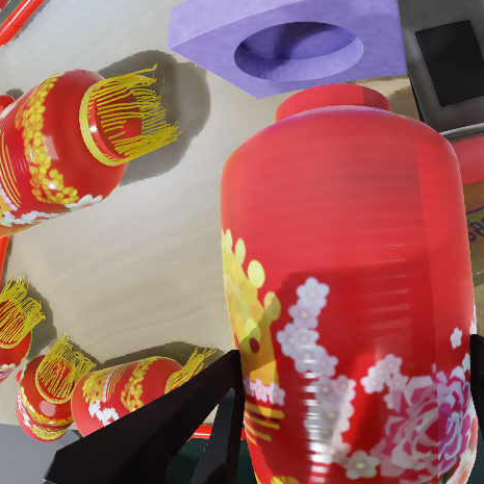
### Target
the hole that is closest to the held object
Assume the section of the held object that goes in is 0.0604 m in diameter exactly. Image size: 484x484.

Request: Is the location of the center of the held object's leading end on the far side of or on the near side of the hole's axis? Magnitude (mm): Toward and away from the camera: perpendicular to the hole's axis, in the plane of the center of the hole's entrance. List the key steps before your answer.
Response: Leading end at (333, 113), hole at (299, 56)
Gap along the axis ≈ 29.4 mm
Pushed straight in, it lands at (329, 61)
Its miss has a component of 7.5 px to the far side
Scale that way ≈ 0.89 px/mm
Offset = 7.5 / 0.89 = 8.4 mm
Final answer: far side, 8.4 mm
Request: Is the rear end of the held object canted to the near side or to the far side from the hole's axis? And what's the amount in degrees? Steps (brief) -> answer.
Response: If it were straight, the held object would be seen about 72° from end-on
It's seen about 62° from end-on
Its rear end leans 72 - 62 = 10° to the near side, so its leading end points to the far side
Final answer: near side, 10 degrees
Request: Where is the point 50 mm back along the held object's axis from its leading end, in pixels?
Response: (342, 211)
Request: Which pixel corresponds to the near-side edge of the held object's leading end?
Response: (333, 82)
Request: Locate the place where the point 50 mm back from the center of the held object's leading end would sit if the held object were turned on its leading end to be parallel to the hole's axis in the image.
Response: (340, 213)
